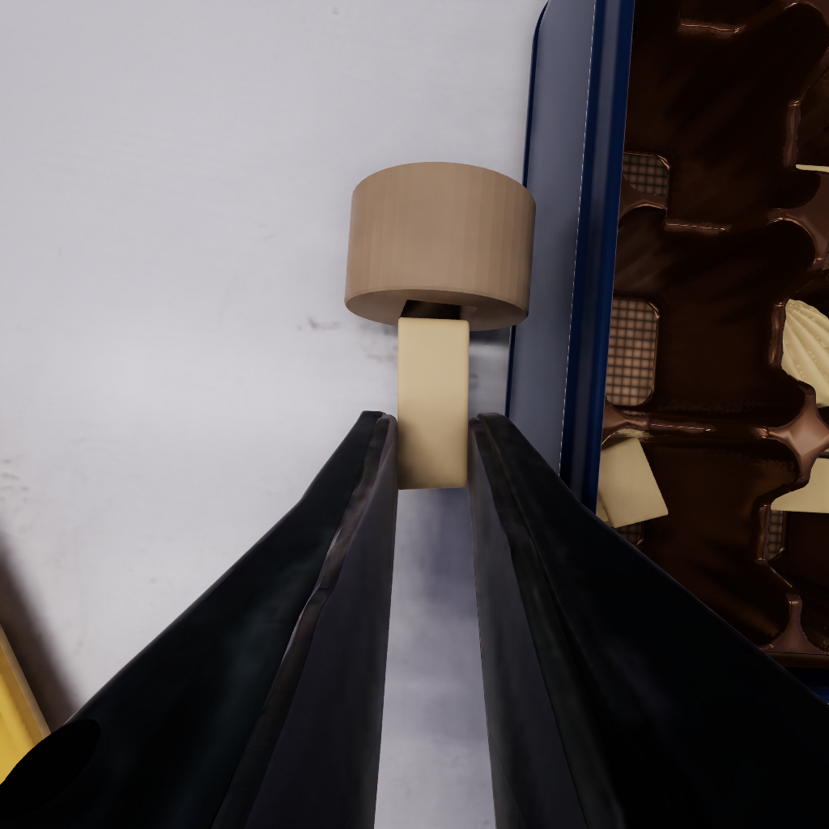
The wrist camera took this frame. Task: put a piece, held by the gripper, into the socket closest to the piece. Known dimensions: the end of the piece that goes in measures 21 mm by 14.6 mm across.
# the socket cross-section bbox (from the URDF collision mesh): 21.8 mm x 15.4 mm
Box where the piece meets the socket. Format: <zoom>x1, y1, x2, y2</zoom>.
<zoom>300, 270, 570, 540</zoom>
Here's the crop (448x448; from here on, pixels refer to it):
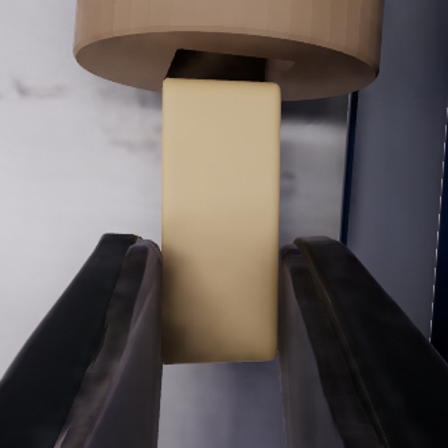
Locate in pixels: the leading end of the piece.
(223, 88)
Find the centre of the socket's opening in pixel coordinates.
(224, 72)
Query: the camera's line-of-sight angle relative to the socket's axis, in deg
78°
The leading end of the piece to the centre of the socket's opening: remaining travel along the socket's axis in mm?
3.0 mm
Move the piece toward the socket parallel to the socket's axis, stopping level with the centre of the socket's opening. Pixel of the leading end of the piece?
(225, 66)
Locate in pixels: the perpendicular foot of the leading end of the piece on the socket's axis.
(222, 94)
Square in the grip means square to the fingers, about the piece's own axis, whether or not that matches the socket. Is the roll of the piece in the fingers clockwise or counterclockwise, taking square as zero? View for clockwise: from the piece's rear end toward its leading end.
Counterclockwise
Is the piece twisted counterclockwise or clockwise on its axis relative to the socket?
Counterclockwise
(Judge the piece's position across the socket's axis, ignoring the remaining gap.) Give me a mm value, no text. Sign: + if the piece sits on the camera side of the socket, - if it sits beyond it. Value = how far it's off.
3.9
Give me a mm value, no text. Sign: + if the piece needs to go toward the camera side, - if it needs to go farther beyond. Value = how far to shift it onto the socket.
-3.9
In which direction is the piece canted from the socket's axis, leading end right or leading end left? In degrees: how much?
Left, 4°
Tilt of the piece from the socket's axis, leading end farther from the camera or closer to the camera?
Closer
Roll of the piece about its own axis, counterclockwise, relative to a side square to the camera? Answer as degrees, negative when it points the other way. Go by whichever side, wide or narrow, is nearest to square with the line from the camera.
+1
